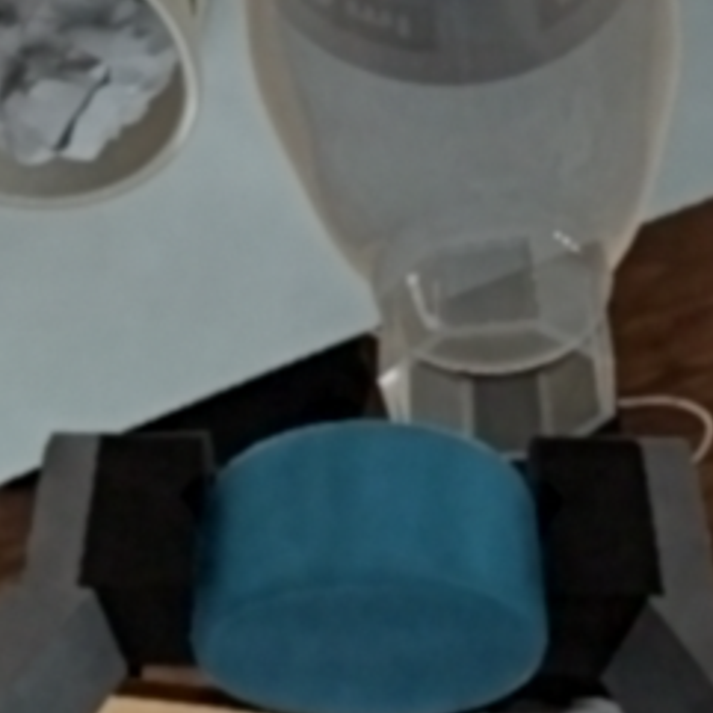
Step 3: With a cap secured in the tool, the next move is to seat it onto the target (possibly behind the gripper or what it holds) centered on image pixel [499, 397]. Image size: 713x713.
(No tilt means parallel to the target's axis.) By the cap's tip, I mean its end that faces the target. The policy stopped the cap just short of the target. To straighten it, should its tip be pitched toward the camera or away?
Its tip should be pitched toward the camera.

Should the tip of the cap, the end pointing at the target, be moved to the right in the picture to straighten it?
Yes

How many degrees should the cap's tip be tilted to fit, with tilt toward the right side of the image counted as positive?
1.9°

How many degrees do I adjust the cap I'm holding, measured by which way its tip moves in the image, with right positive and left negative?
1.9°

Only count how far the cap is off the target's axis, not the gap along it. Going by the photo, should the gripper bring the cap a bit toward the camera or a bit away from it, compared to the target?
A bit away from the camera, 4.4 mm.

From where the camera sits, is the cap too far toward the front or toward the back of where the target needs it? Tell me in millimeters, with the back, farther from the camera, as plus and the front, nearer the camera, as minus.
-4.4 mm

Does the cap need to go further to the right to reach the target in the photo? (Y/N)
Y
